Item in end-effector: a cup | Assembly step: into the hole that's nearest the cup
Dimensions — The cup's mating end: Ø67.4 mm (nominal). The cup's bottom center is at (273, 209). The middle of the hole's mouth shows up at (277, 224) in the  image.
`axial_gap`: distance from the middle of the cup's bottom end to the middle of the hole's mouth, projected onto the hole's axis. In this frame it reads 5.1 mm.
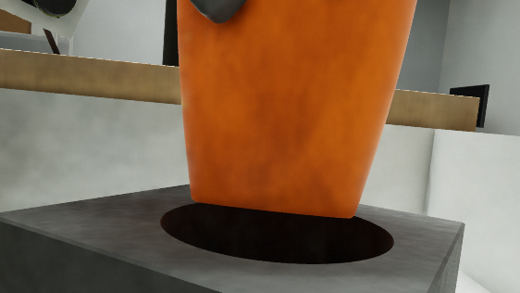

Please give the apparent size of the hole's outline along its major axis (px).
234
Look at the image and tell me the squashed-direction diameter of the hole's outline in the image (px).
60
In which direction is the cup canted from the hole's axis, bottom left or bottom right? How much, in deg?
1° left
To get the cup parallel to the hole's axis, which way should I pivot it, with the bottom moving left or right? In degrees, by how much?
1° right
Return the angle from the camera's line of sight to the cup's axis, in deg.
89
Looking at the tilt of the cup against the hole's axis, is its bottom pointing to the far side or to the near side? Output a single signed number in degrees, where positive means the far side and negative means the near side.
-11
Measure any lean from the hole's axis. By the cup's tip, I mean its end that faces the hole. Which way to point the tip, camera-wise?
Away from the camera.
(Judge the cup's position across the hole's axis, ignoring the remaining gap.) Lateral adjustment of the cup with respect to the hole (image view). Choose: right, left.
Right
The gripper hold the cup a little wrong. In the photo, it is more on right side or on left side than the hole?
Left side
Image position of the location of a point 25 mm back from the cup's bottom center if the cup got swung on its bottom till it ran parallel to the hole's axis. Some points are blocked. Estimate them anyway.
(280, 129)
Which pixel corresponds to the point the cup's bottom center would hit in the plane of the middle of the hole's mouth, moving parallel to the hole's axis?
(271, 225)
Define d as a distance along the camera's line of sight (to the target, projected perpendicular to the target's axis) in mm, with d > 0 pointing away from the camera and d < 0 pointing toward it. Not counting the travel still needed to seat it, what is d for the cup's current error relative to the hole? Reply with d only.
-2.4
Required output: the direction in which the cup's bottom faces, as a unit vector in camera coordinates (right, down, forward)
[-0.10, 0.99, -0.08]
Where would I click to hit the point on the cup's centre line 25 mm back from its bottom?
(281, 130)
